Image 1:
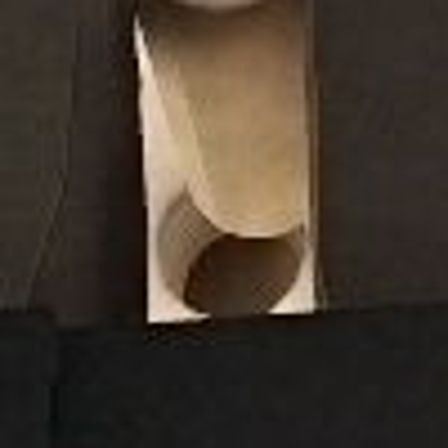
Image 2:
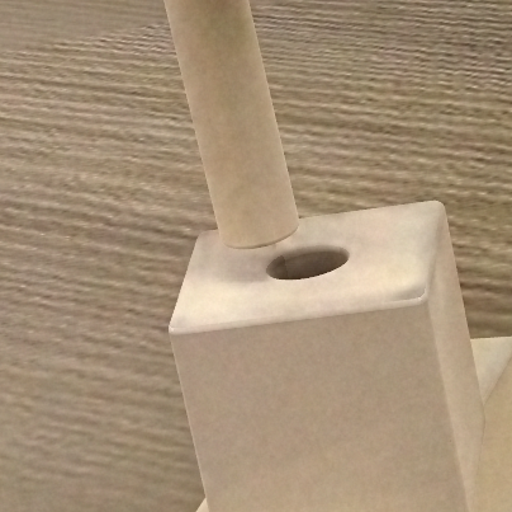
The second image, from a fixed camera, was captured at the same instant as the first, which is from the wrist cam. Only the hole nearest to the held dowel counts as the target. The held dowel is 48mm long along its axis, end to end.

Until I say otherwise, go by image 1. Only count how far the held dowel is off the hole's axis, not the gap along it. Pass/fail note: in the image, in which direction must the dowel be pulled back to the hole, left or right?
Left
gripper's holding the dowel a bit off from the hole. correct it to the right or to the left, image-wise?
to the left
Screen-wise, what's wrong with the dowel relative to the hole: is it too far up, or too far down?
It's too far up on the screen.
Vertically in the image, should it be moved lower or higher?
Lower
